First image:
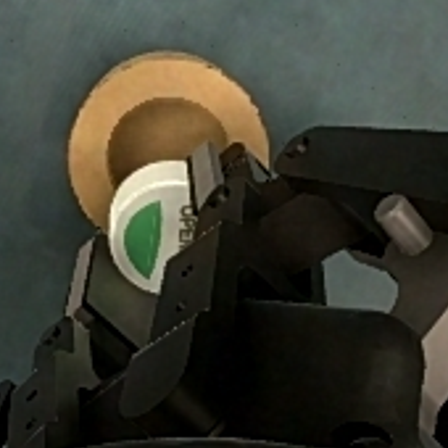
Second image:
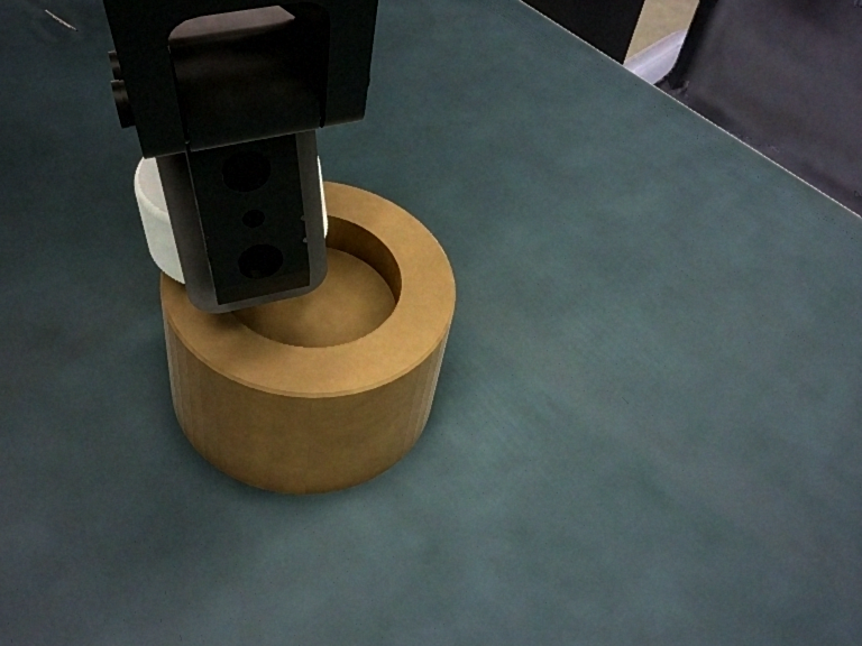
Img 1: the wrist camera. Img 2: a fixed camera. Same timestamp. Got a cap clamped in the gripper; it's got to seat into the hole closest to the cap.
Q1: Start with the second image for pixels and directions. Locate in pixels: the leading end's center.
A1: [238, 230]

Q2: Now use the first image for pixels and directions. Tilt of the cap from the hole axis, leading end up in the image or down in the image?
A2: Up

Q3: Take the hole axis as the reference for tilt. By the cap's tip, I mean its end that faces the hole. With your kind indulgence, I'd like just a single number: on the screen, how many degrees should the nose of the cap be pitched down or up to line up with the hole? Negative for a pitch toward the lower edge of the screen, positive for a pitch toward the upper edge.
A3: -9°

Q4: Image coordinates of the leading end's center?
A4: [171, 217]

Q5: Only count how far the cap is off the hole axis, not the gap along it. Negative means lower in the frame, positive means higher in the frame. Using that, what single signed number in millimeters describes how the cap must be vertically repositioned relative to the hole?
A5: +14 mm

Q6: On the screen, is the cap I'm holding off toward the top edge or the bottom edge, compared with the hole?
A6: bottom

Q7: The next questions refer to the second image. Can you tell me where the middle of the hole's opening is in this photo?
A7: [311, 276]

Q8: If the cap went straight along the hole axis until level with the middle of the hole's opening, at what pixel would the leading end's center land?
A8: [239, 247]

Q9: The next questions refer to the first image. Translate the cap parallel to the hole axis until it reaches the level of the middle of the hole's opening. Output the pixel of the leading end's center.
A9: [170, 213]

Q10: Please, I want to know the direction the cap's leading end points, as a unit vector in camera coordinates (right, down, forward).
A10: [-0.07, -0.39, 0.92]

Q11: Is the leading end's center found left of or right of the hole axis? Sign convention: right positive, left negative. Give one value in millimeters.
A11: 0

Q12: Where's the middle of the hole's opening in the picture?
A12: [168, 159]

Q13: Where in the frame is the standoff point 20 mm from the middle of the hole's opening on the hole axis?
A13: [171, 175]

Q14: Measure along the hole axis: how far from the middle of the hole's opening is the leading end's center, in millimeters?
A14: 4 mm

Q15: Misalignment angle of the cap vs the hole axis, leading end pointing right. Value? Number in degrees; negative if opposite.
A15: 0

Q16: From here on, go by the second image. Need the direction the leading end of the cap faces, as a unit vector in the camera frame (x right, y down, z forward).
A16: [0.00, 0.69, 0.72]

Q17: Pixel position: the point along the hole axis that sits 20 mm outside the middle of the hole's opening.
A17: [316, 192]

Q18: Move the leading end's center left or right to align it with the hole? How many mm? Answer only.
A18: 13 mm right

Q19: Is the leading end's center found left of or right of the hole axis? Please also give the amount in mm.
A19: 13 mm left
